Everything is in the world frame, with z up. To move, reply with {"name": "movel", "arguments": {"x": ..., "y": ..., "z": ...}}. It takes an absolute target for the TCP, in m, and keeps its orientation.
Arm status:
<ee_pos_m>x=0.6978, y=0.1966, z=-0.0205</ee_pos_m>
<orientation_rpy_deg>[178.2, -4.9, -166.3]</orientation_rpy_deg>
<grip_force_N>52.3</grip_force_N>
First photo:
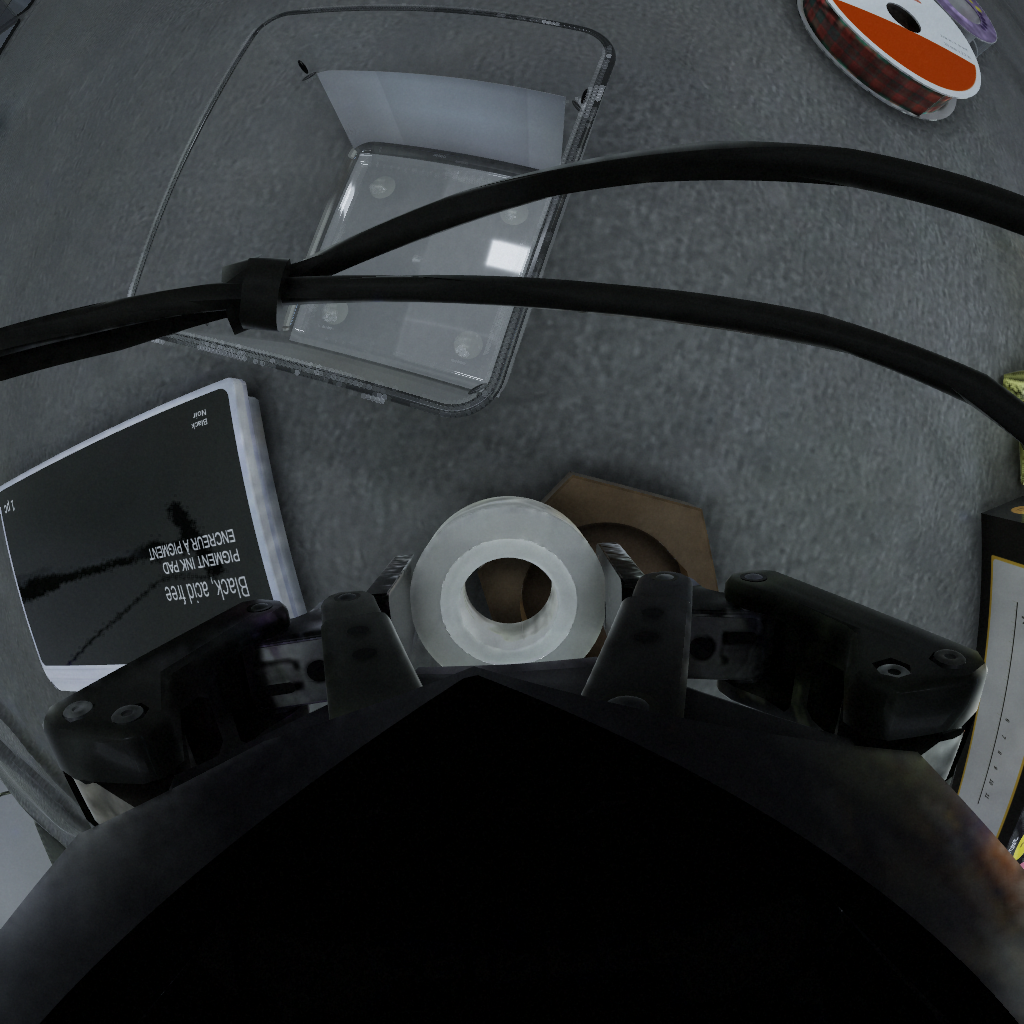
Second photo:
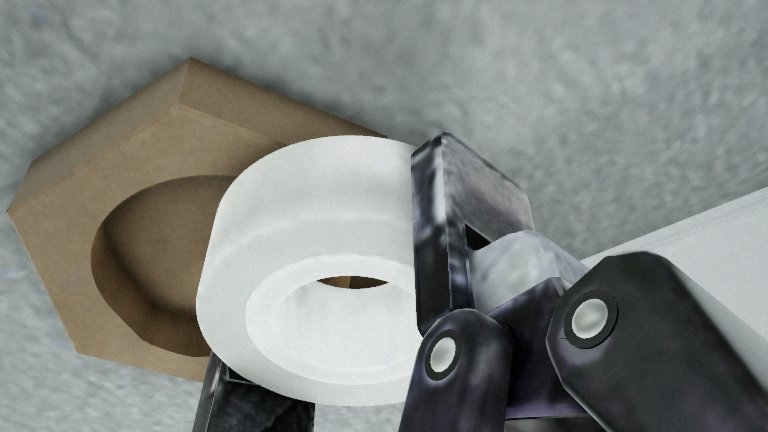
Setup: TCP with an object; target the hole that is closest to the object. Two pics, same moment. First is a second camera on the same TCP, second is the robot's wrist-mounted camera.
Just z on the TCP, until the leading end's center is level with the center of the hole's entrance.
{"name": "movel", "arguments": {"x": 0.6978, "y": 0.1966, "z": -0.0287}}
